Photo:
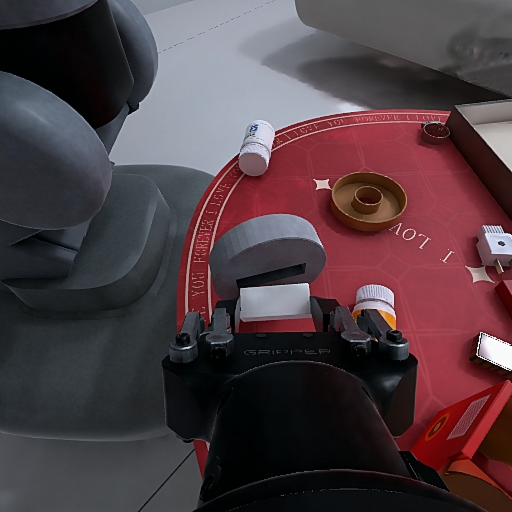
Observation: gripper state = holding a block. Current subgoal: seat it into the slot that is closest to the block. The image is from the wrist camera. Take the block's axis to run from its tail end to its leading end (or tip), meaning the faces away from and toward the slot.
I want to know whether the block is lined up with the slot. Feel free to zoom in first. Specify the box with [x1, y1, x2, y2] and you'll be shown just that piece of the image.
[210, 220, 330, 340]
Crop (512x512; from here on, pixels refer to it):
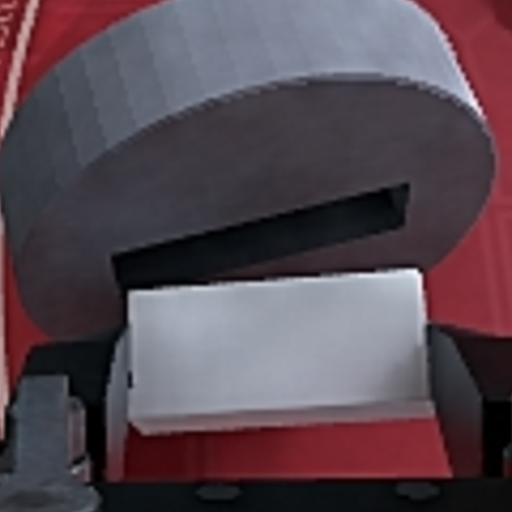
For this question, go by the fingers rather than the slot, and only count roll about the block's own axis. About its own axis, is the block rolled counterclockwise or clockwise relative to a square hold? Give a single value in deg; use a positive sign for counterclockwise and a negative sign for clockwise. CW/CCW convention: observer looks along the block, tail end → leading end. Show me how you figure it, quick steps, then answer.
Across its leading end, its midline runs from (134, 300) to (421, 278)
Square in the fingers, that would run from (130, 292) to (420, 287)
So it's rolled about 10° counterclockwise
So: 10
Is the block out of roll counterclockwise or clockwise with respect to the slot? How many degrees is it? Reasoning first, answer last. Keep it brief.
Across its leading end, its midline runs from (134, 300) to (421, 278)
Matched to the slot, that would run from (130, 291) to (420, 287)
So it's rolled about 10° counterclockwise
So: counterclockwise, 10°
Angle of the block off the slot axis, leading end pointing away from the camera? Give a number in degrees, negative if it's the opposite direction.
-8
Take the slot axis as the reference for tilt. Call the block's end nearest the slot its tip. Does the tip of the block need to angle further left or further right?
Further left
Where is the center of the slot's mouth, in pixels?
(262, 240)
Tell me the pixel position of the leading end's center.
(275, 289)
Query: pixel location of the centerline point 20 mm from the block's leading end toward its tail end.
(279, 403)
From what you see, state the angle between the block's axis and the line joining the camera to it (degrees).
71°
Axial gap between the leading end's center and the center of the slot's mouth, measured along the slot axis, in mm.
10.2 mm
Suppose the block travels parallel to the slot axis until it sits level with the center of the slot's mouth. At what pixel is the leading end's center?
(259, 241)
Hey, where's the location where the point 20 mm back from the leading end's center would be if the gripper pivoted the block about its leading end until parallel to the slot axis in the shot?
(310, 392)
